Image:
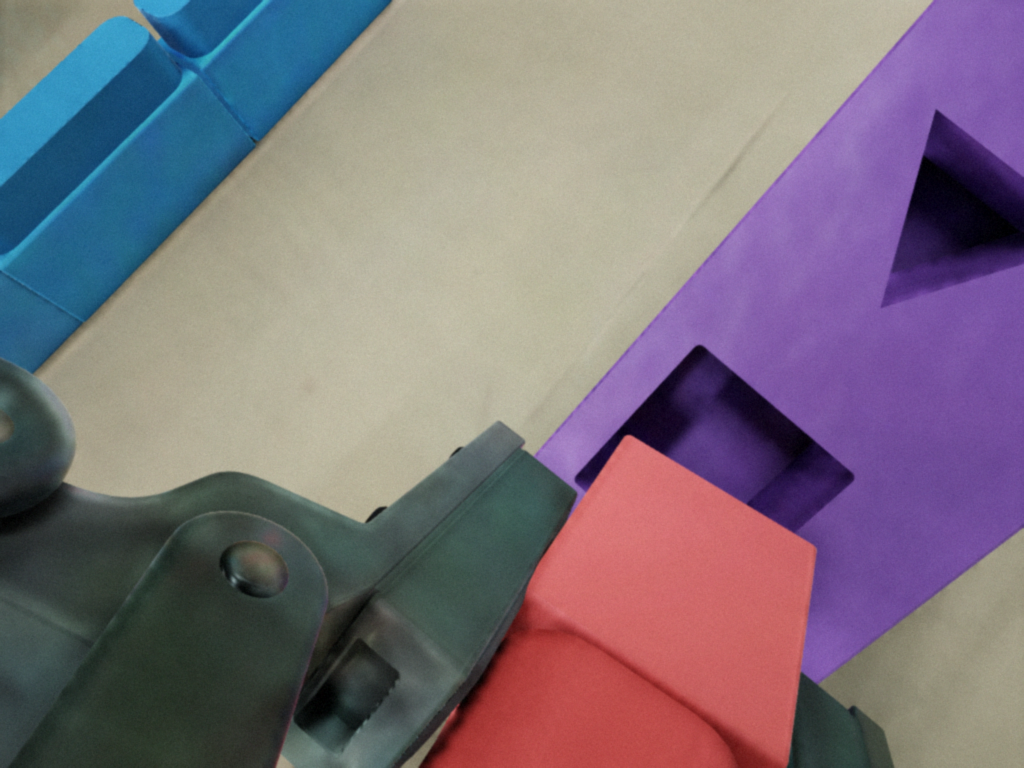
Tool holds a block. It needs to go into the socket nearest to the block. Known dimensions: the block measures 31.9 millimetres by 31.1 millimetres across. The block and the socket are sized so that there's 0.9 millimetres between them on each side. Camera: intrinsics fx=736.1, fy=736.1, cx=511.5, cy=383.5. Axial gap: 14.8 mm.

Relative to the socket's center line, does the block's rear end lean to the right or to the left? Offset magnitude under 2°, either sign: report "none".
Left
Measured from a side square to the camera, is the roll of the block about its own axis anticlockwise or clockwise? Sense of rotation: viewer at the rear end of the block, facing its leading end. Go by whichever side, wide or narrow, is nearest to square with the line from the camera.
Clockwise
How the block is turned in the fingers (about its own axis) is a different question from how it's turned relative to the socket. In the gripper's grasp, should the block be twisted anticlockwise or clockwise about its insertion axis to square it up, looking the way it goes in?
Clockwise
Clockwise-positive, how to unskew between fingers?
+8°
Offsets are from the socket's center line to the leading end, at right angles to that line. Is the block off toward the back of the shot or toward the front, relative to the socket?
Toward the back
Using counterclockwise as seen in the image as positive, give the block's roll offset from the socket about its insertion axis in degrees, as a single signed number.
12
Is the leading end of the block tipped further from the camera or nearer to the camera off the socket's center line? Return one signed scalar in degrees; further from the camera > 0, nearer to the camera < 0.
-10
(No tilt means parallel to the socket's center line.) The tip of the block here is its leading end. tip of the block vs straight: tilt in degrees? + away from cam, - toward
-10°
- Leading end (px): (669, 560)
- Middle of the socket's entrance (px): (705, 478)
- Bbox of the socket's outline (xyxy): [572, 342, 857, 605]
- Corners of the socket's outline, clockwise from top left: (698, 342), (857, 477), (712, 605), (572, 479)
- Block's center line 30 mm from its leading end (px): (610, 699)
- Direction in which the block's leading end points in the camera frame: [0.42, -0.36, 0.83]
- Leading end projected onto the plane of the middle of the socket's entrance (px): (679, 522)
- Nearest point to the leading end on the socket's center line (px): (698, 511)
